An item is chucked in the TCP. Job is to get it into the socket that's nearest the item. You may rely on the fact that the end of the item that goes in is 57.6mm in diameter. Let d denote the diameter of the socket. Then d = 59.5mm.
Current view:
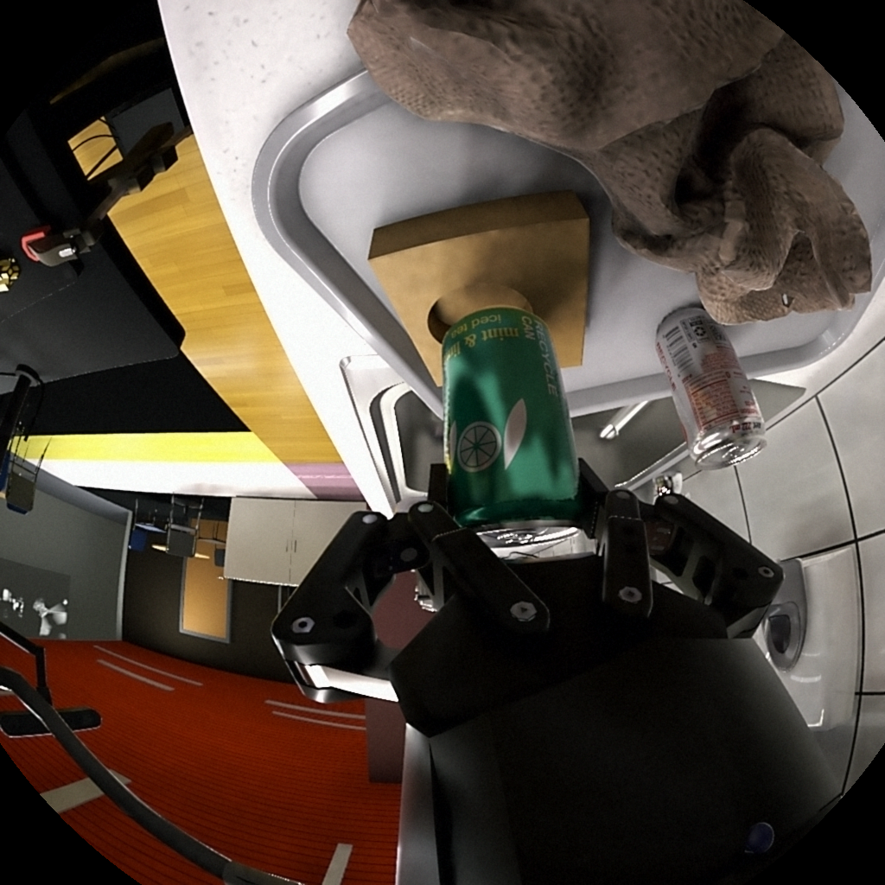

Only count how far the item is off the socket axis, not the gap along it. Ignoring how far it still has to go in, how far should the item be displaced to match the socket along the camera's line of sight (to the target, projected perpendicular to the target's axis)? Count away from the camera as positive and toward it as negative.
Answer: +4.9 mm

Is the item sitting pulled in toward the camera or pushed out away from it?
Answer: Pulled in toward the camera, 4.9 mm.

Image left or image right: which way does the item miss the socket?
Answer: Image right

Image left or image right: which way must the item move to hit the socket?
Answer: Image left

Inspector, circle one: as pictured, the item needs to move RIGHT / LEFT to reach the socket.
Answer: Left
